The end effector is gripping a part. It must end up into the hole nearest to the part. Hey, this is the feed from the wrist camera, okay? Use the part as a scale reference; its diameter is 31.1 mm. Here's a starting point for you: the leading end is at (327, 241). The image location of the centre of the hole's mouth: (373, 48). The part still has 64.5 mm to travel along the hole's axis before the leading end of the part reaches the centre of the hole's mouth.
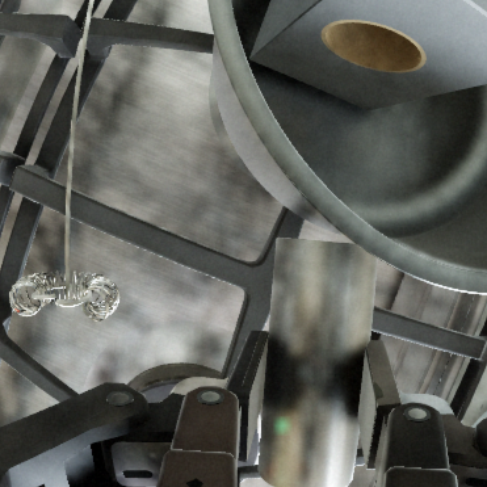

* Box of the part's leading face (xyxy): [276, 237, 378, 245]
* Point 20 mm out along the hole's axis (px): (358, 103)
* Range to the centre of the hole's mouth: 14.6 cm
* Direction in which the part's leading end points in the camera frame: [0.09, -0.98, 0.16]
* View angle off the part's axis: 90°
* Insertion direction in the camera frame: [0.28, -0.95, 0.12]
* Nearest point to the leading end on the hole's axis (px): (319, 239)
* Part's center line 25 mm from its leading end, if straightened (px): (304, 319)
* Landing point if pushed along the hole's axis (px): (380, 50)

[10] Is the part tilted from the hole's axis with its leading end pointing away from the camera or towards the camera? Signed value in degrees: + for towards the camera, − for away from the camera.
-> -1

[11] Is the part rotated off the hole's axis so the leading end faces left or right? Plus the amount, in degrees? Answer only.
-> 12° left

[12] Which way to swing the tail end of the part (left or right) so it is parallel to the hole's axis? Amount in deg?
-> 12° left

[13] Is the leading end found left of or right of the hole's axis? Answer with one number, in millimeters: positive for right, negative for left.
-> +2.6
